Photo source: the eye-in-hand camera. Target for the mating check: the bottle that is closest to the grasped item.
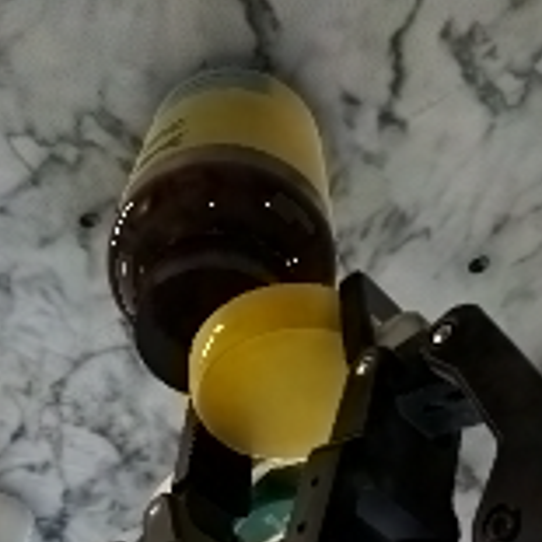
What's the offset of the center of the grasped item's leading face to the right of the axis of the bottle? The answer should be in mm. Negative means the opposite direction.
21.8

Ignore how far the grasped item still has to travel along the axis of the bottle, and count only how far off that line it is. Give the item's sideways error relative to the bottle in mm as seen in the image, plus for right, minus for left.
+21.8 mm

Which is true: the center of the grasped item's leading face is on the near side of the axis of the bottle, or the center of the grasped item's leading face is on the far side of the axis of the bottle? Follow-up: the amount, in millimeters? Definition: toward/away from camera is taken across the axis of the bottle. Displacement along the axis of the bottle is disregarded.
Near side, 1.7 mm

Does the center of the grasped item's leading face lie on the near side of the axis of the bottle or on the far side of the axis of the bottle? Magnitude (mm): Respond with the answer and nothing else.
Near side, 1.7 mm

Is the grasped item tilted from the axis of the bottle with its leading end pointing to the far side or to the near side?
Near side

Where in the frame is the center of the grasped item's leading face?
(289, 361)

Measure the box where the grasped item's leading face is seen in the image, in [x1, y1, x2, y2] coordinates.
[190, 281, 387, 426]

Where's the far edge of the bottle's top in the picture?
(215, 400)

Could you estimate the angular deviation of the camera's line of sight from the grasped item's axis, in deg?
44°

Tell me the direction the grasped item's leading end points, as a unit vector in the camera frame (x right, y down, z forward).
[-0.07, -0.64, 0.77]

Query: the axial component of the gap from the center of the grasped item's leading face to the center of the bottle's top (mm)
12.0 mm

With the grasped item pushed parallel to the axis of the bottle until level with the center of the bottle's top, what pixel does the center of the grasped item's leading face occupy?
(288, 336)
